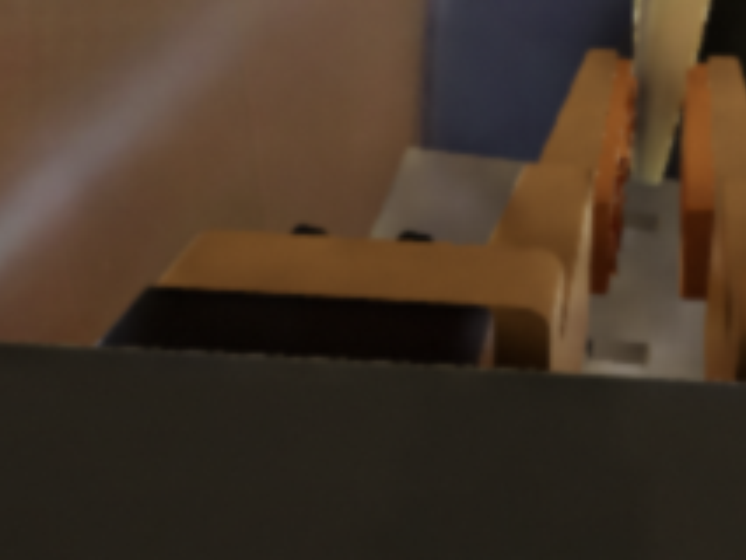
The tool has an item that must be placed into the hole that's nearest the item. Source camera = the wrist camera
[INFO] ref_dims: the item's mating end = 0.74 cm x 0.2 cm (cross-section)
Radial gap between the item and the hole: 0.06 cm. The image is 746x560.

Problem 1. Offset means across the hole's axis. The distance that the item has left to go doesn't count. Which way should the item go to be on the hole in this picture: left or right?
left
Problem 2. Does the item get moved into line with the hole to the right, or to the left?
left
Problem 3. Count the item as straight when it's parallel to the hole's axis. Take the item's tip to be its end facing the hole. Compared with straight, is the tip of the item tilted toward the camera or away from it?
The tip is tilted 5° toward the camera.
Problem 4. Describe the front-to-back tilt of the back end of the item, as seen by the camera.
Leaning away from the camera
